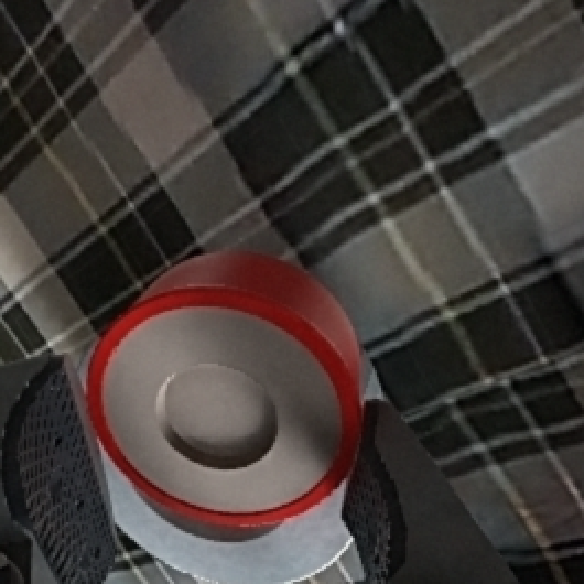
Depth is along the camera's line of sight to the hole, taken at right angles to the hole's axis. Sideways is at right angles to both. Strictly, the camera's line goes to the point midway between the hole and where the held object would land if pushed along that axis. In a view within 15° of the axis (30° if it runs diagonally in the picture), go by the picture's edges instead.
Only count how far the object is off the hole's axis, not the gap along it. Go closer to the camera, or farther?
Farther.
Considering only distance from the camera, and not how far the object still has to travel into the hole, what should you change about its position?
Move it farther from the camera
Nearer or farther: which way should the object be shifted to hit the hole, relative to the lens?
Farther
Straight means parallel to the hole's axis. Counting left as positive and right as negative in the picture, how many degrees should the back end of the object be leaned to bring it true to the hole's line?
10°
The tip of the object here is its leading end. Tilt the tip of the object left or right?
Right
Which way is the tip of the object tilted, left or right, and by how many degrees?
Left, 10 degrees
